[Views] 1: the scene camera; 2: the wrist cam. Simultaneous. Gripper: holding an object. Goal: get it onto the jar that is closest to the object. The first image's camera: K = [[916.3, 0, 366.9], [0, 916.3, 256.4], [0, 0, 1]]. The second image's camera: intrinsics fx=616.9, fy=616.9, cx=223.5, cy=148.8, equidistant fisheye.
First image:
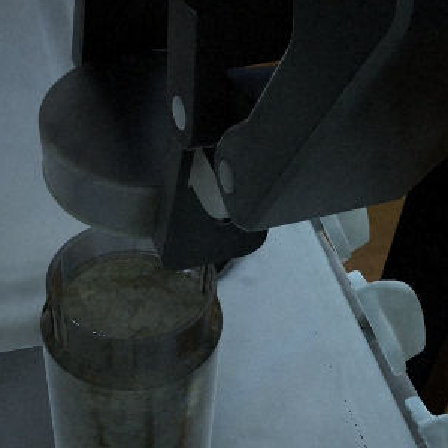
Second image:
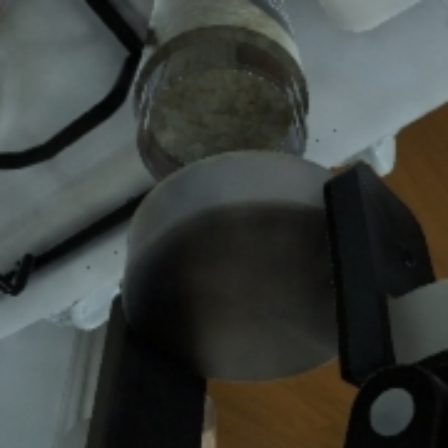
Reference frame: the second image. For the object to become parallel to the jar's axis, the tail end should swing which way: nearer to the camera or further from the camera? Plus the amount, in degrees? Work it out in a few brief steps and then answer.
If it were straight, the object would be seen about 44° from end-on
It's seen about 42° from end-on
Its tail end leans 44 - 42 = 2° nearer to the camera, so its leading end points further from the camera
Answer: Further, 2 deg

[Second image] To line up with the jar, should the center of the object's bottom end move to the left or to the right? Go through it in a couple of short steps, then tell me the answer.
Leading end at [250, 253], jar at [221, 140]
Gap along the axis ≈ 32.7 mm
Pushed straight on, it lands at [243, 152]
Its miss has a component of 21.3 px to the right
Scale that way ≈ 4.45 px/mm
Offset = 21.3 / 4.45 = 4.8 mm
Answer: Left

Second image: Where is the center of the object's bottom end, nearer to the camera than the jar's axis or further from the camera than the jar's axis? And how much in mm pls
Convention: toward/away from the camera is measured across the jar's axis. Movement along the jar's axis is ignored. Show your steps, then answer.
The second image: leading end at [250, 253], jar at [221, 140]
The first image: leading end at [157, 164], jar at [133, 277]
Let g be the gap along the axis, d the offset away from the second image's camera, and s the offset to the right in the second image
s ≈ 4.8 mm
In the second image it looks 20.9 mm out along the axis: 0.55 g + 0.83 d - 0.03 s = 20.9
In the first image it looks 23.9 mm out along the axis: 0.66 g - 0.26 d + 0.71 s = 23.9
Solving: g = 32.5 mm, d = 3.8 mm
Answer: Further, 3.8 mm
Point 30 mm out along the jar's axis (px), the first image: [132, 183]
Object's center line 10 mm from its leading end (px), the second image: [252, 291]
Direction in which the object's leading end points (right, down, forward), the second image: [-0.01, -0.53, 0.85]
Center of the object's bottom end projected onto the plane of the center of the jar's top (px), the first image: [155, 267]

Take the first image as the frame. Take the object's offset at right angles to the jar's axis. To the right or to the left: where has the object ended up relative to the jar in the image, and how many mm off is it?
To the right, 5.0 mm

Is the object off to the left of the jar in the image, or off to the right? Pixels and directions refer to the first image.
It's off to the right.

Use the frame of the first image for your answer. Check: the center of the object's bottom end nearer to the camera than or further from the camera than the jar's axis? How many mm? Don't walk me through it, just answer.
Further, 3.3 mm

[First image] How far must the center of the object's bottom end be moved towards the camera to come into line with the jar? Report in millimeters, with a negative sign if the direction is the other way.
3.3
